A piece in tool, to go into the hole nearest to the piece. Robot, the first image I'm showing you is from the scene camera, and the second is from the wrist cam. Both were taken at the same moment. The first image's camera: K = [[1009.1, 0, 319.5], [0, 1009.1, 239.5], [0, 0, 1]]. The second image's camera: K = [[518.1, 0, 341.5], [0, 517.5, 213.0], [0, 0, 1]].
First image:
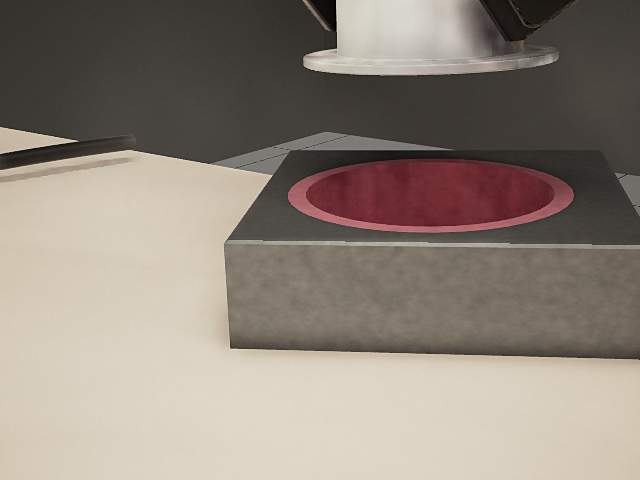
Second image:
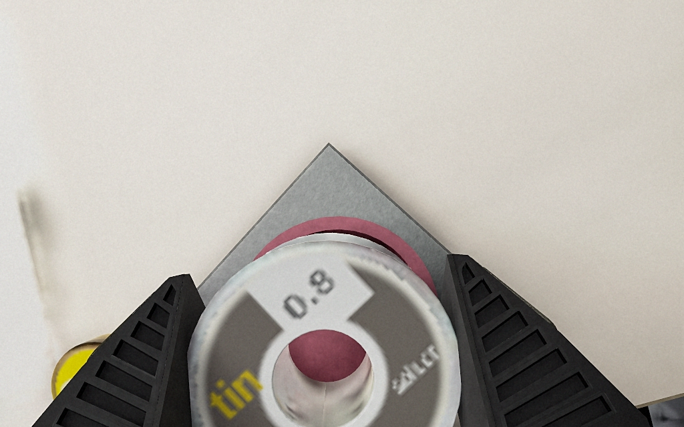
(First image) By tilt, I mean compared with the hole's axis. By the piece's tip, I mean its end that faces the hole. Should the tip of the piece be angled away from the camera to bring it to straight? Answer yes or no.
yes
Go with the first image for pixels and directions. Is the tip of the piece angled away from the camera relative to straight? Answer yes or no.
no
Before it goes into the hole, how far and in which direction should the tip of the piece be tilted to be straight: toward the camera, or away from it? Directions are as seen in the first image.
4° away from the camera
